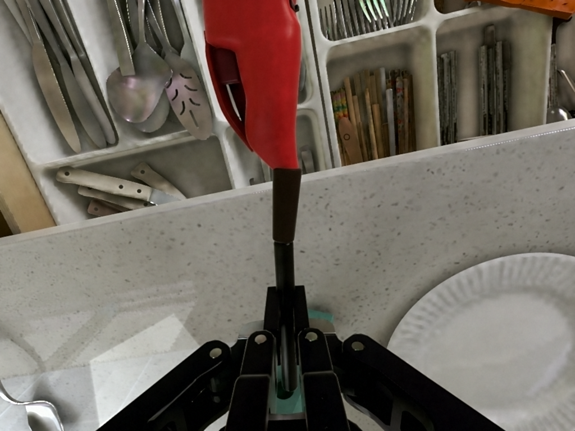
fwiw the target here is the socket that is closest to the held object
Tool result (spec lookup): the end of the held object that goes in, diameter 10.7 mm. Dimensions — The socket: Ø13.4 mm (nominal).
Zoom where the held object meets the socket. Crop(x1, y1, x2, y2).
crop(250, 320, 350, 420)
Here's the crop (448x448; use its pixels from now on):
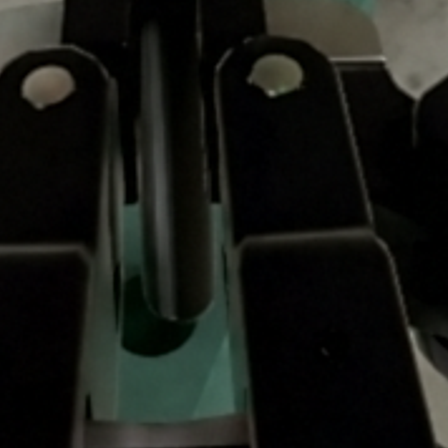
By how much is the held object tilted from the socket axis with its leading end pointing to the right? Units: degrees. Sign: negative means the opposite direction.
0.5
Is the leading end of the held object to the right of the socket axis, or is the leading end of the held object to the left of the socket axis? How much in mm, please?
4.1 mm right
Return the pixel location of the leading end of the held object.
(180, 296)
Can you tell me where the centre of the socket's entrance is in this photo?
(152, 313)
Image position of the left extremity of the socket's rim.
(105, 316)
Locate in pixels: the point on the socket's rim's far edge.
(151, 271)
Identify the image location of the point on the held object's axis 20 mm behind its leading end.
(175, 187)
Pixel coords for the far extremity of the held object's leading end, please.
(178, 264)
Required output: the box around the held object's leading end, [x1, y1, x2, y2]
[144, 264, 216, 329]
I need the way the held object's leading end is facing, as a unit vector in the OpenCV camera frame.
[0.04, 0.95, 0.31]
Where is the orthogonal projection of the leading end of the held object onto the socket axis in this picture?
(151, 298)
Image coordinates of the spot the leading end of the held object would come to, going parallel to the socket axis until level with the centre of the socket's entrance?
(181, 310)
